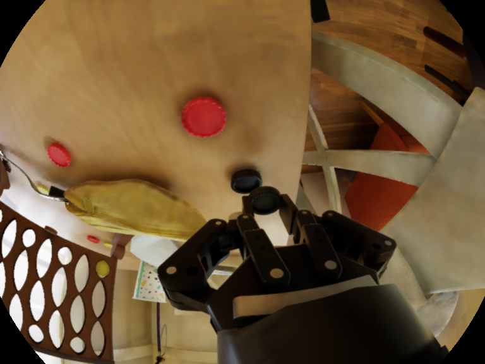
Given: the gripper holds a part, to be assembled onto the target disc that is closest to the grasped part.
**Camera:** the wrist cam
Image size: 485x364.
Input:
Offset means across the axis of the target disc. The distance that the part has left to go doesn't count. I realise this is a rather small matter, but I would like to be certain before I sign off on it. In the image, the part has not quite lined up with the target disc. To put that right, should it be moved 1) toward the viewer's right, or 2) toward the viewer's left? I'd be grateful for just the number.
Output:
2
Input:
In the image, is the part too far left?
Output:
No
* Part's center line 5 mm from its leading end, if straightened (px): (265, 203)
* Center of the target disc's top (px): (246, 185)
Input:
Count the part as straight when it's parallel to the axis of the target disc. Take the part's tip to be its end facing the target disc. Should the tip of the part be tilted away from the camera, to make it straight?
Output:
No
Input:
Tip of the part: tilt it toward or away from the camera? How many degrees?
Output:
Toward, 12.9°
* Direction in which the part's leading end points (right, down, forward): [-0.03, -0.63, 0.77]
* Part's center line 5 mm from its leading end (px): (265, 202)
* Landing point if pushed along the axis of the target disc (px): (261, 183)
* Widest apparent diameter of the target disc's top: 32 px
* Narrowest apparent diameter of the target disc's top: 19 px
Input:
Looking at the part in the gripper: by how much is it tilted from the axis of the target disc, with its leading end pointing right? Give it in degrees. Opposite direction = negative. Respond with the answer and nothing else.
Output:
1.2
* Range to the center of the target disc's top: 18.1 cm
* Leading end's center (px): (264, 198)
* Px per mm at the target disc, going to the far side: 0.6
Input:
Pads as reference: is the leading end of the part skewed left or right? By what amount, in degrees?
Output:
Unclear from this view: somewhere between 21.0° left and 9.0° right. A closer look or another angle would help.
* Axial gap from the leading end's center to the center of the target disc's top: 17.2 mm
